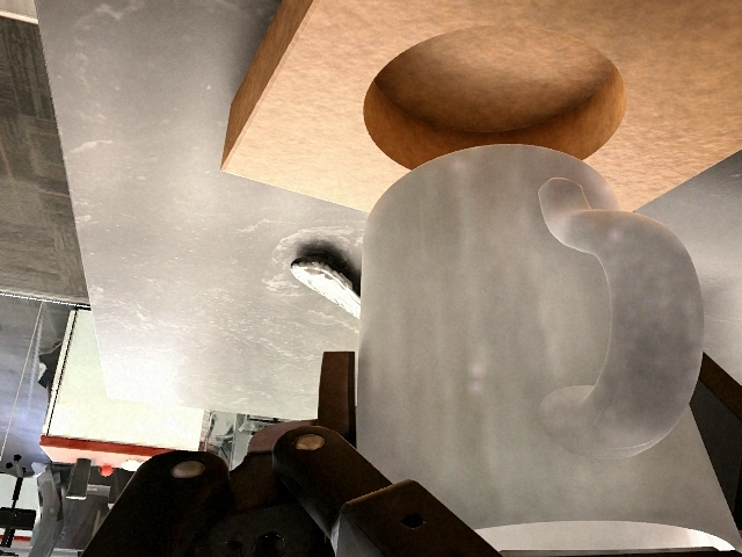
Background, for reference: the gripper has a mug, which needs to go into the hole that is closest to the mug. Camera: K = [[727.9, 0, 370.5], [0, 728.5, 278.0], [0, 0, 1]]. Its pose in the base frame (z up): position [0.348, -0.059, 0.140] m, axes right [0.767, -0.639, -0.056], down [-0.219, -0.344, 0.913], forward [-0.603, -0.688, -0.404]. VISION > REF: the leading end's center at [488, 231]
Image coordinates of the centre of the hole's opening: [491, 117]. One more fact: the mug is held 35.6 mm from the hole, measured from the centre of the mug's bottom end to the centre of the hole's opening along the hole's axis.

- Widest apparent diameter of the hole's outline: 264 px
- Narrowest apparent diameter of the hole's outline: 159 px
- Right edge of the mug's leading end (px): [615, 218]
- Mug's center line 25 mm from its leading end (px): [500, 313]
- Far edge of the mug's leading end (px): [491, 300]
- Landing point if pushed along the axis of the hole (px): [487, 116]

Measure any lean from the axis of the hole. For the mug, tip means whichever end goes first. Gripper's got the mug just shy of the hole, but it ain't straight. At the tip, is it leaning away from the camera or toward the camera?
Away

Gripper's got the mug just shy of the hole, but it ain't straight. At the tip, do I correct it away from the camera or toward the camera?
Toward

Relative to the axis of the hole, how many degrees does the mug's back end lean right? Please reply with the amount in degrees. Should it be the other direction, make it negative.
+6

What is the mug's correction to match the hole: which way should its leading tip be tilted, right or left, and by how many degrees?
Right, 6 degrees

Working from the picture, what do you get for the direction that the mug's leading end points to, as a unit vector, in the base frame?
[-0.19, -0.11, -0.98]

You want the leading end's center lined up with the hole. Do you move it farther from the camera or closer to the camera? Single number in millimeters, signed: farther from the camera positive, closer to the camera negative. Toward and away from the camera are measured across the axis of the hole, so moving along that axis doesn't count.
+0.5

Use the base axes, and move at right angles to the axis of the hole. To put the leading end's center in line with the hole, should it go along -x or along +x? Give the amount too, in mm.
0.7 mm +x

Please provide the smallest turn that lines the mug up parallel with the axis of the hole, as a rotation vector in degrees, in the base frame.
[7, -11, 0]

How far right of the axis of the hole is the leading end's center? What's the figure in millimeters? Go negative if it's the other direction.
-1.1

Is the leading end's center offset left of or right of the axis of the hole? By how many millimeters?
1.1 mm left
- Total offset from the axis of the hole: 1.2 mm
